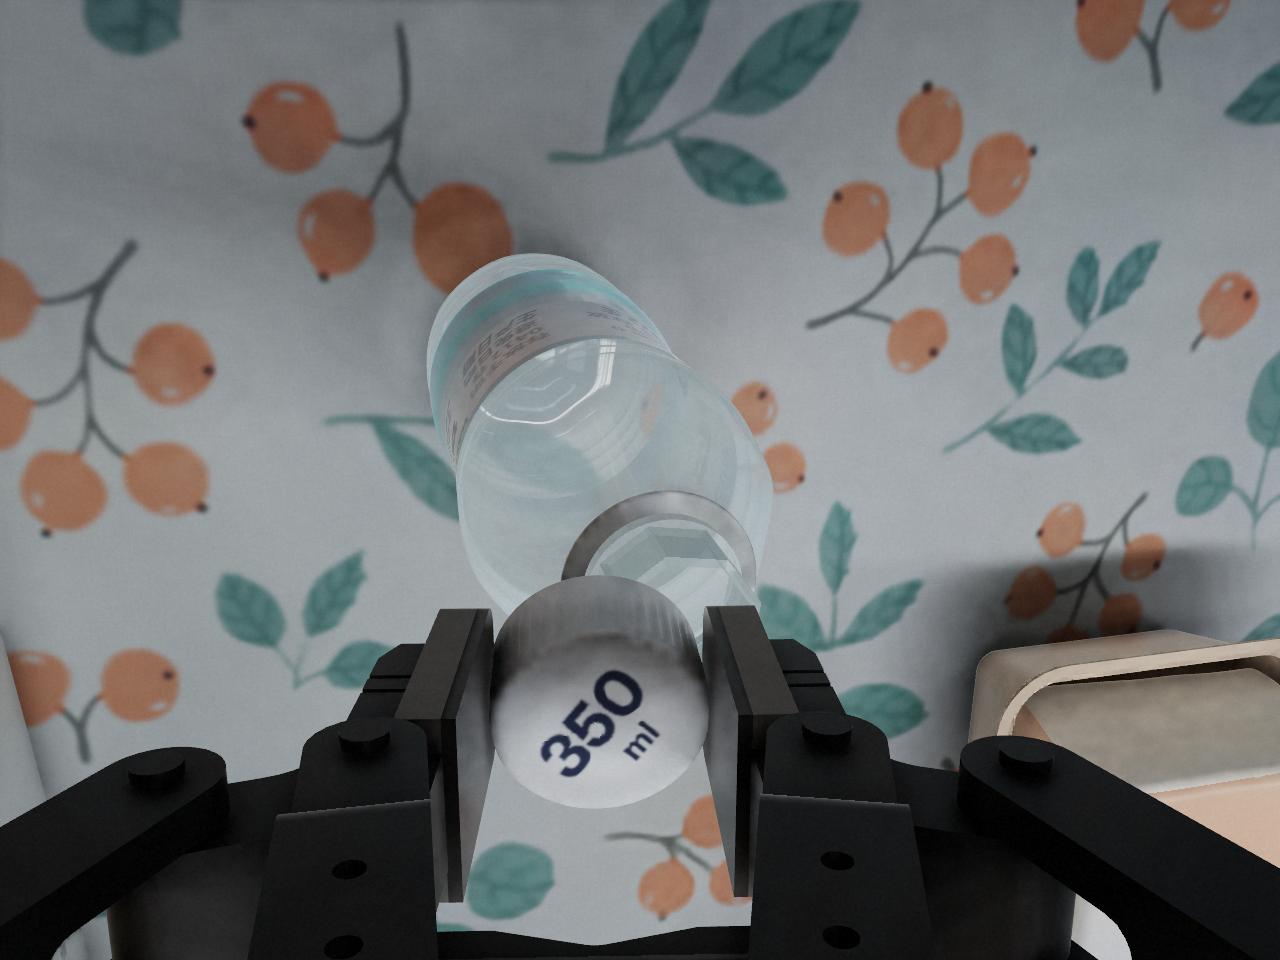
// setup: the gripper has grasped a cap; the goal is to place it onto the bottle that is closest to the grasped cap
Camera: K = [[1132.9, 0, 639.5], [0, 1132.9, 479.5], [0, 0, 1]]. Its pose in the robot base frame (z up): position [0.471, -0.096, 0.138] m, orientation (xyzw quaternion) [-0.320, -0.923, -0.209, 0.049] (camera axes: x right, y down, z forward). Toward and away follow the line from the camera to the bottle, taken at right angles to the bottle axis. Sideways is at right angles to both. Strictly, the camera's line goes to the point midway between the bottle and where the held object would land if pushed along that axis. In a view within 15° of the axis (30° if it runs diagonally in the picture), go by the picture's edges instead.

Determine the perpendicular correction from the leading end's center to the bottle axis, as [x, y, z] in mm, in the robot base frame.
[-12.6, 6.8, 0.0]
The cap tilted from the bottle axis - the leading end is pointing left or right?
Right
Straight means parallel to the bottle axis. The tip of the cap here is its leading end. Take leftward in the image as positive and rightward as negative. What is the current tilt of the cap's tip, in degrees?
-8°
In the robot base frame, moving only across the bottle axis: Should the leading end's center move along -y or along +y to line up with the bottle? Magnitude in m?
+y, 0.007 m
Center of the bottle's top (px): (683, 628)
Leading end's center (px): (595, 663)
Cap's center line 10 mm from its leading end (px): (599, 705)
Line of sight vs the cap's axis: 35°
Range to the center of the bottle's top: 17.0 cm
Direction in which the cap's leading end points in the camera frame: [-0.10, -0.43, 0.90]
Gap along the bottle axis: 0.004 m
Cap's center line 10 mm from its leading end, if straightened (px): (608, 700)
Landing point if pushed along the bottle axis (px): (589, 649)
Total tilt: 8°
